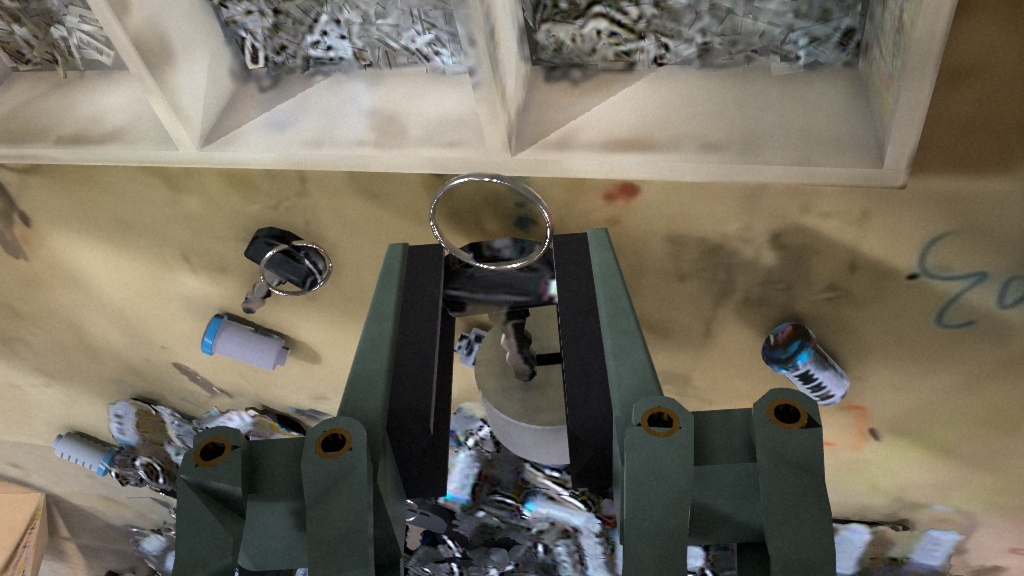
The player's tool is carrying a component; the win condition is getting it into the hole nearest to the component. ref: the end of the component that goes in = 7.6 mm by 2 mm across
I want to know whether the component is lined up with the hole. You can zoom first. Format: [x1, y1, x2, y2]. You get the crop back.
[460, 280, 620, 440]
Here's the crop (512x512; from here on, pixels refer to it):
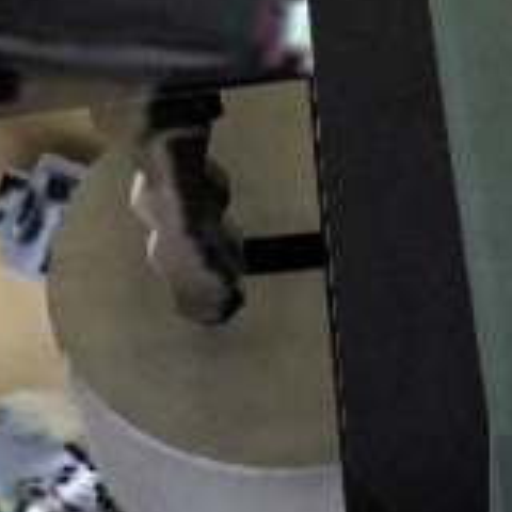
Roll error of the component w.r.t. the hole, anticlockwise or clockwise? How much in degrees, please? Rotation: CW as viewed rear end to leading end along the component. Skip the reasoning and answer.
Anticlockwise, 2 deg
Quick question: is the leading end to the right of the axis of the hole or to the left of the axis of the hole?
Left
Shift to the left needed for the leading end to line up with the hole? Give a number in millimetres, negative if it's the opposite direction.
-7.7
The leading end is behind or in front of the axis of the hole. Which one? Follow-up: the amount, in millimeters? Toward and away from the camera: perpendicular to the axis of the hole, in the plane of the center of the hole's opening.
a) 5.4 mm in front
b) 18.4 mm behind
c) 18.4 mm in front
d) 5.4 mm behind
a
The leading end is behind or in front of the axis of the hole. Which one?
In front
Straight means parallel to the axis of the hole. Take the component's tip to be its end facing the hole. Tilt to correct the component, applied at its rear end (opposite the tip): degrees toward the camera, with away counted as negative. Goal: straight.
-6°
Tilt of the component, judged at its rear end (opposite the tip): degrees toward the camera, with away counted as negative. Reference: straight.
6°
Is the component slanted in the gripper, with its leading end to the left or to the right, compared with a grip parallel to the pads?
Right
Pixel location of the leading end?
x=214, y=314
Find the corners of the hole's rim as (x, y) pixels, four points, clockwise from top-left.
x=241, y=240, x=348, y=230, x=351, y=264, x=242, y=274
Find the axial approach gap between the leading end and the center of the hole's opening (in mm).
1.0 mm
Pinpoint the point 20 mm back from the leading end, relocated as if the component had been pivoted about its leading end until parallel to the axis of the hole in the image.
x=178, y=163
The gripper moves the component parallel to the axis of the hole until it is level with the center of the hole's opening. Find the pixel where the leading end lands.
x=215, y=321
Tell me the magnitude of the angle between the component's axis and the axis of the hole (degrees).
6 deg
